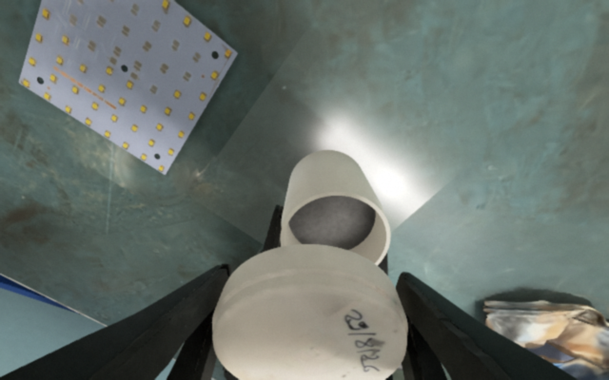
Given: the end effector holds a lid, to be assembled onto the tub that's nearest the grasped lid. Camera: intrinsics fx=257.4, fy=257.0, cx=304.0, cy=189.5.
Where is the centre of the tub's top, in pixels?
(335, 241)

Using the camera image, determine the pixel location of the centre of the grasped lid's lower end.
(309, 308)

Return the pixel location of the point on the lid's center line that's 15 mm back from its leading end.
(308, 351)

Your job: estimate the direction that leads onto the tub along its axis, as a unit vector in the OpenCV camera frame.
[0.02, -0.41, 0.91]

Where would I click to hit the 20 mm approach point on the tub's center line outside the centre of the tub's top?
(339, 270)

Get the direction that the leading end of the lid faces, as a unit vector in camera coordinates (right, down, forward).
[0.03, -0.49, 0.87]

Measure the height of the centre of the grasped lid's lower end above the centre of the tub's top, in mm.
36 mm

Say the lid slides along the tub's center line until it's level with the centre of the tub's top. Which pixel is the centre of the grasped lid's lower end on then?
(309, 247)

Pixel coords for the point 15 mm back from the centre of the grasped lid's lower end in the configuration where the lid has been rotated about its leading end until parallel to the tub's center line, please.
(309, 349)

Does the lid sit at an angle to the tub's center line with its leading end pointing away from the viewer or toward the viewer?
toward

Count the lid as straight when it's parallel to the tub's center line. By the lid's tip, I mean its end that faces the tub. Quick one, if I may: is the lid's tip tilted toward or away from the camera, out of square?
Toward

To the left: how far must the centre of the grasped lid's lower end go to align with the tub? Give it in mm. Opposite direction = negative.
-13

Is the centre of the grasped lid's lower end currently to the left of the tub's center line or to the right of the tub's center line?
left

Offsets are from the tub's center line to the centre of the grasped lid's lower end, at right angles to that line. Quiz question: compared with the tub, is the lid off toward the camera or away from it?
Away from it

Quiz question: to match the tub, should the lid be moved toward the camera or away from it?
Toward it
